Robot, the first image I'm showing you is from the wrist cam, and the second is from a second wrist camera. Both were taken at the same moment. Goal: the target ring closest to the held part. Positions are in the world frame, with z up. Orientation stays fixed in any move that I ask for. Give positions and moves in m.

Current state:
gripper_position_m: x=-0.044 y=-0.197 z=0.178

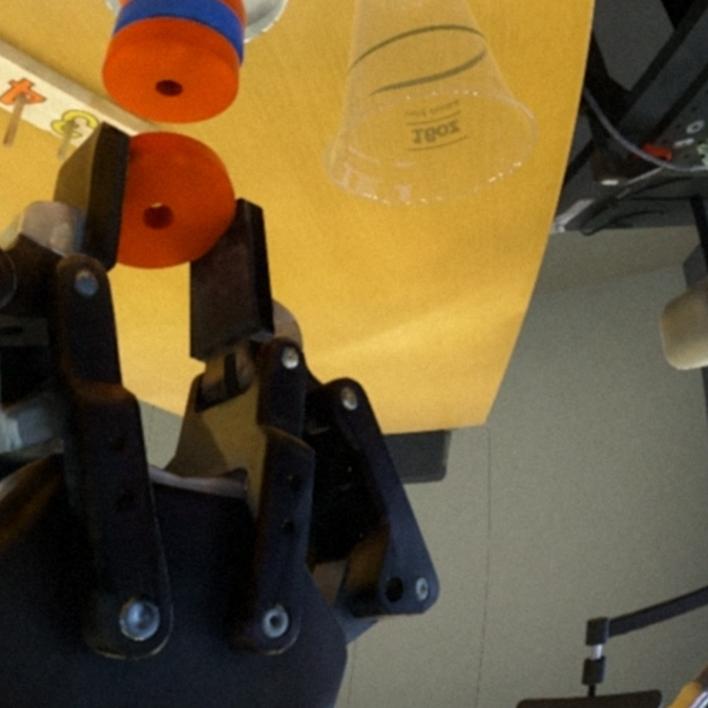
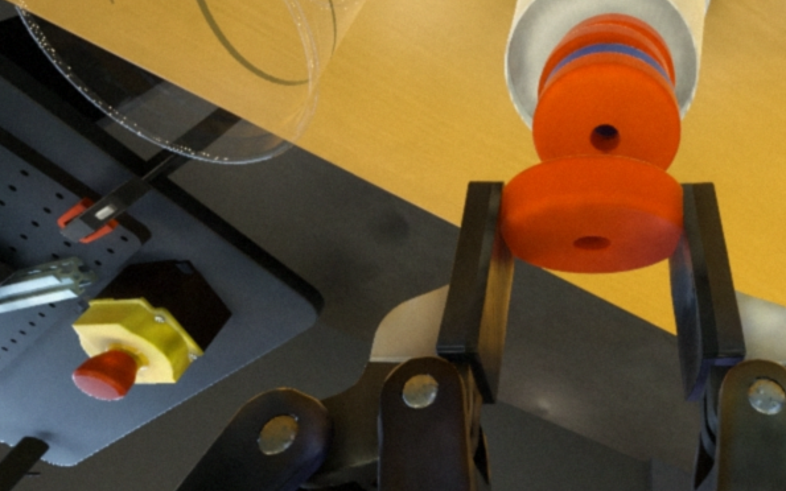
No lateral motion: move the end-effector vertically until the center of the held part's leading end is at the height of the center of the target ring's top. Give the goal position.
x=-0.044 y=-0.197 z=0.148
